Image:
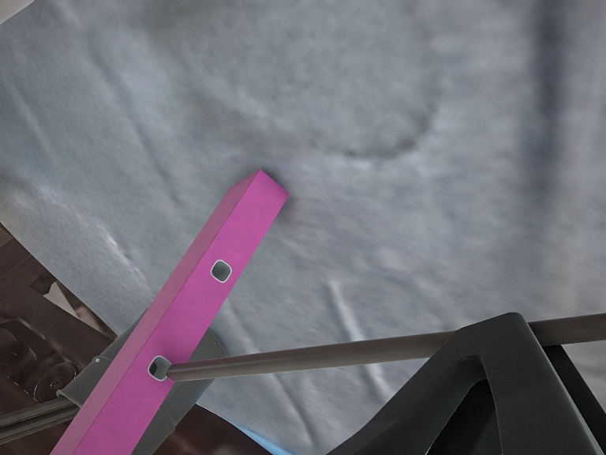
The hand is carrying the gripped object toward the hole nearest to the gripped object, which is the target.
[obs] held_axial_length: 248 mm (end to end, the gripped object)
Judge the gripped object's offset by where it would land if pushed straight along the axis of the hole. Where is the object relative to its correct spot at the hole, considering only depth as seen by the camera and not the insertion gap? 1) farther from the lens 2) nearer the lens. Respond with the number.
1

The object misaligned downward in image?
Yes

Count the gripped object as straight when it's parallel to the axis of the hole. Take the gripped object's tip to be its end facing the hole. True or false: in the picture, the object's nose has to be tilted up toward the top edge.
True

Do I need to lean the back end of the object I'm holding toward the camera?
Yes.

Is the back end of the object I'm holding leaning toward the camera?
No.
